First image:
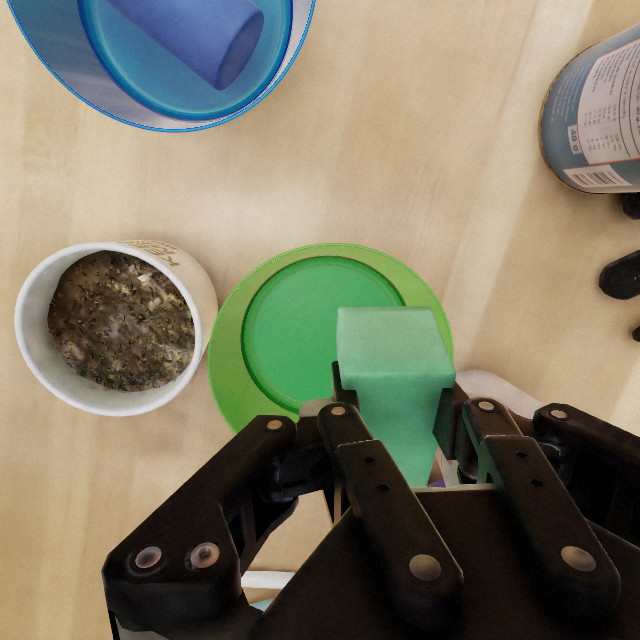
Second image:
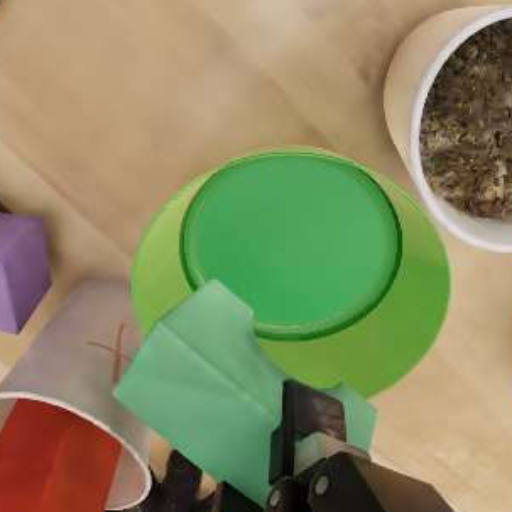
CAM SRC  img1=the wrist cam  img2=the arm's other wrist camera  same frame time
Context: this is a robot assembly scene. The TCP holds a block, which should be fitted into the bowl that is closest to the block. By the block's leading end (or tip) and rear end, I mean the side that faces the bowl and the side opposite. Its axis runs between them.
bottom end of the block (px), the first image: x=376, y=373
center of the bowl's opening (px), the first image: x=332, y=367
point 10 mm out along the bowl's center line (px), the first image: x=333, y=376
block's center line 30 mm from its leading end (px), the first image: x=386, y=427
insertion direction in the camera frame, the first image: [-0.04, -0.27, 0.96]
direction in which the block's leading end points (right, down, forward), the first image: [-0.02, -0.60, 0.80]
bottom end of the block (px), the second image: x=269, y=377
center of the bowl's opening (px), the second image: x=291, y=311
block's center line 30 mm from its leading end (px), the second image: x=238, y=425
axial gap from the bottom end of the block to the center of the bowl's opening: 1.60 cm
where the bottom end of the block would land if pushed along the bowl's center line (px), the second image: x=270, y=347
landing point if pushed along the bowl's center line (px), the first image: x=371, y=360
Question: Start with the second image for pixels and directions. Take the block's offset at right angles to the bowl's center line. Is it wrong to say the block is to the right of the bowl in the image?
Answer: Yes
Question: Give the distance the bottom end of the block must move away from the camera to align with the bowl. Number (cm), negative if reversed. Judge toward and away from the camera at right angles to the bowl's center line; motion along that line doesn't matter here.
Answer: -1.76
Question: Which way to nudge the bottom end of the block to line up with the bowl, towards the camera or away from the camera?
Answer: towards
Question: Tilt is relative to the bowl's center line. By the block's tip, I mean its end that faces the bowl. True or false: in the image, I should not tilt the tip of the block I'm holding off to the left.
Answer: False
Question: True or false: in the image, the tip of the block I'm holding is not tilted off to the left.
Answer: True
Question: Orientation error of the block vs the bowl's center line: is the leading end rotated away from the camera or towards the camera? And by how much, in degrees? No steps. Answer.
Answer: away, 13 degrees
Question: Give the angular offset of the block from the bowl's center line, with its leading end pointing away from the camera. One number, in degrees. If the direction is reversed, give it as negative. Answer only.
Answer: 13
